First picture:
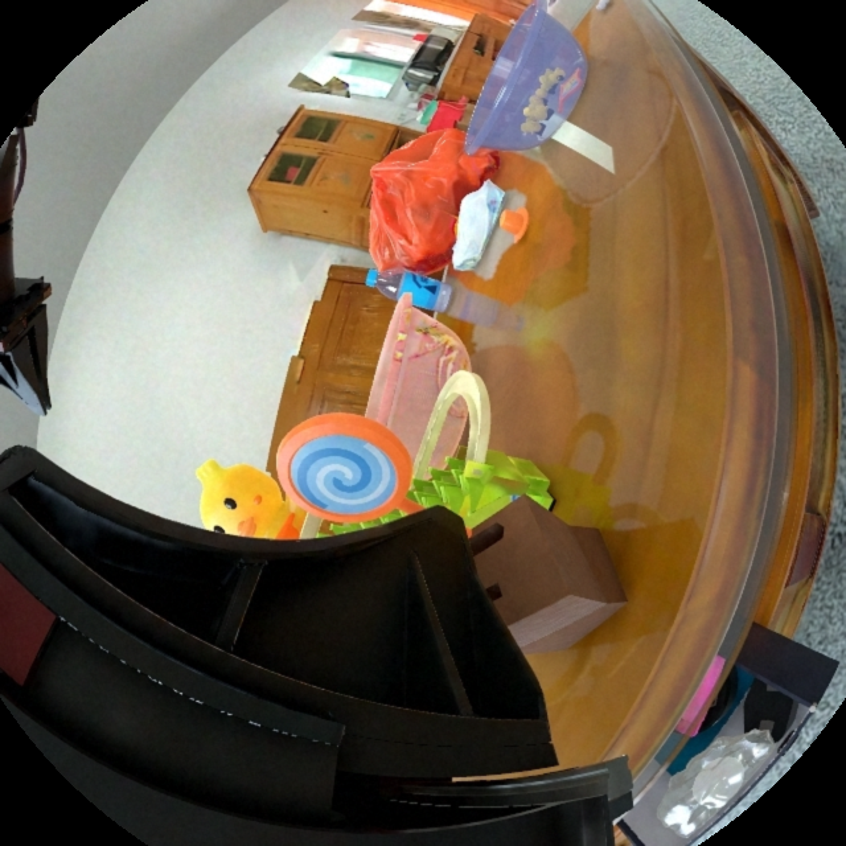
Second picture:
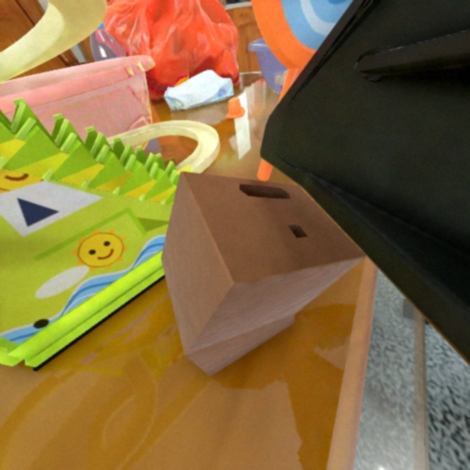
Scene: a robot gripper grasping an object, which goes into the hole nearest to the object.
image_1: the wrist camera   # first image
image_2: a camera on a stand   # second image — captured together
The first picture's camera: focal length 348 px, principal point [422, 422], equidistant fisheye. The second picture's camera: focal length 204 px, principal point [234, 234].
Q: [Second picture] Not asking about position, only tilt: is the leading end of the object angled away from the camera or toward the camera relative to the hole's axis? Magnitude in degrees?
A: Toward, 1°
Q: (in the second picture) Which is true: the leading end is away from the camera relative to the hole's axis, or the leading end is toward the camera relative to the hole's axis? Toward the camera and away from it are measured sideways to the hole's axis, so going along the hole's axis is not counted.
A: Away
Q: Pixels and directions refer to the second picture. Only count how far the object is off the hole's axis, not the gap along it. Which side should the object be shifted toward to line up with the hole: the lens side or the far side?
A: the lens side
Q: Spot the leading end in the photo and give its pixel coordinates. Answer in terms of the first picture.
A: [469, 535]
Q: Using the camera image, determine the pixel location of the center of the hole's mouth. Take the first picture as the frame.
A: [477, 543]
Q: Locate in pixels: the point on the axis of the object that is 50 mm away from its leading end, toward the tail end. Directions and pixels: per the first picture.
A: [355, 479]
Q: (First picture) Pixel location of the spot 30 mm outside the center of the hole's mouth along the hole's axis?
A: [423, 520]
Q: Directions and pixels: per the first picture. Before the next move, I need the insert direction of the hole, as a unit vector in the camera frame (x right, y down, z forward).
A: [0.68, 0.48, 0.55]
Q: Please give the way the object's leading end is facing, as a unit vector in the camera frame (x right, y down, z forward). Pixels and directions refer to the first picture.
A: [0.77, 0.49, 0.40]
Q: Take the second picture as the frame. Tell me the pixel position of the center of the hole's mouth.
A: [266, 191]
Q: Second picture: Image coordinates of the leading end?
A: [261, 180]
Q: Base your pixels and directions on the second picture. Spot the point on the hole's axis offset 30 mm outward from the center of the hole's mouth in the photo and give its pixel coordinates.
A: [315, 105]
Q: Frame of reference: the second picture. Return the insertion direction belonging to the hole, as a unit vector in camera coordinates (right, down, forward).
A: [-0.37, 0.68, 0.63]
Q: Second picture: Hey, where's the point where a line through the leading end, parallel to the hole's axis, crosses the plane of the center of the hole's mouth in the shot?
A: [259, 185]
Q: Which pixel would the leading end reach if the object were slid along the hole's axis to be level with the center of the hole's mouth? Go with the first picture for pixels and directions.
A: [473, 536]
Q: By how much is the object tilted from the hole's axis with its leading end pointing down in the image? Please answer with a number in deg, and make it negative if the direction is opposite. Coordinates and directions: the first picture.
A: 0
